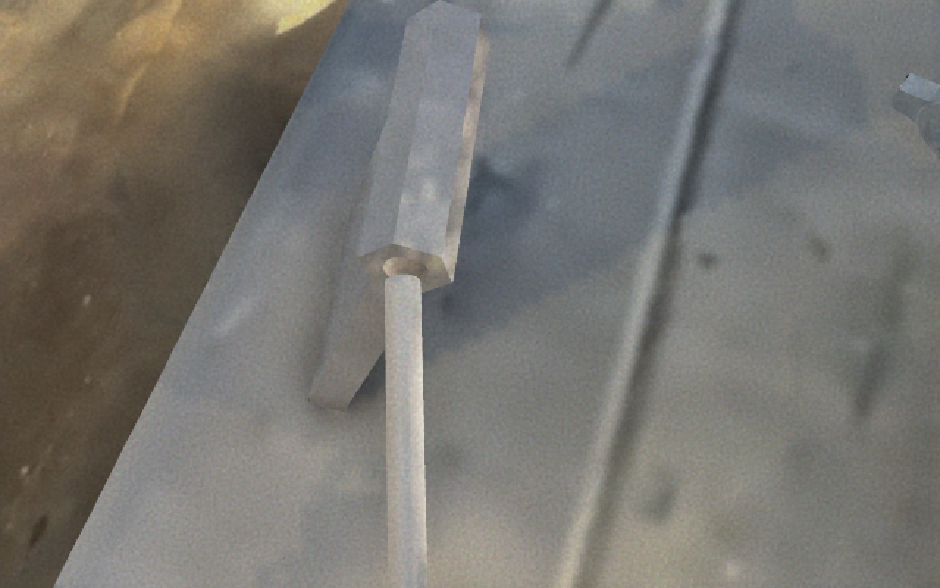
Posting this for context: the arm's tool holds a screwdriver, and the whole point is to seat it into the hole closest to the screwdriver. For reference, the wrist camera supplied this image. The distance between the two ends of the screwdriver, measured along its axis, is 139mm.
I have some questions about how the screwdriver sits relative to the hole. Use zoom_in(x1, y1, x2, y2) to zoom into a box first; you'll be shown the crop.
zoom_in(80, 68, 600, 588)
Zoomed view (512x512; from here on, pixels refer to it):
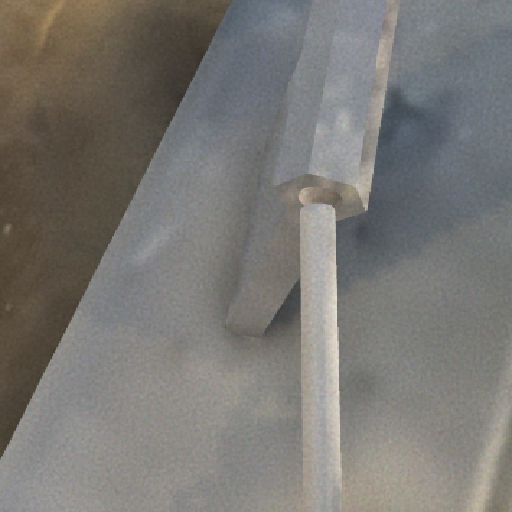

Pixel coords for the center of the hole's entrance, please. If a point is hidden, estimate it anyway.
(320, 199)

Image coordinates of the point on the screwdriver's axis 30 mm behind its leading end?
(322, 451)

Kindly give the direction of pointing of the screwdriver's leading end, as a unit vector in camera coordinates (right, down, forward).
[-0.04, -0.94, 0.34]

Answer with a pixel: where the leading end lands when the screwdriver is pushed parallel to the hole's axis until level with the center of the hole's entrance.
(326, 156)

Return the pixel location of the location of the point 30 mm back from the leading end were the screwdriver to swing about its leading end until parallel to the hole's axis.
(274, 441)

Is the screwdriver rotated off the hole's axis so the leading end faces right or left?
Left

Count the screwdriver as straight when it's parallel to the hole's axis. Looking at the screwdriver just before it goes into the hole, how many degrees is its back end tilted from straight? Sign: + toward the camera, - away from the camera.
-8°

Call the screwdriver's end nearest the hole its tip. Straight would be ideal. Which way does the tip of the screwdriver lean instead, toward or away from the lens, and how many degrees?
Toward the lens, 8°

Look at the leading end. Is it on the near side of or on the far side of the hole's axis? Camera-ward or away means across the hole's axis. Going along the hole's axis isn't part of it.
Near side
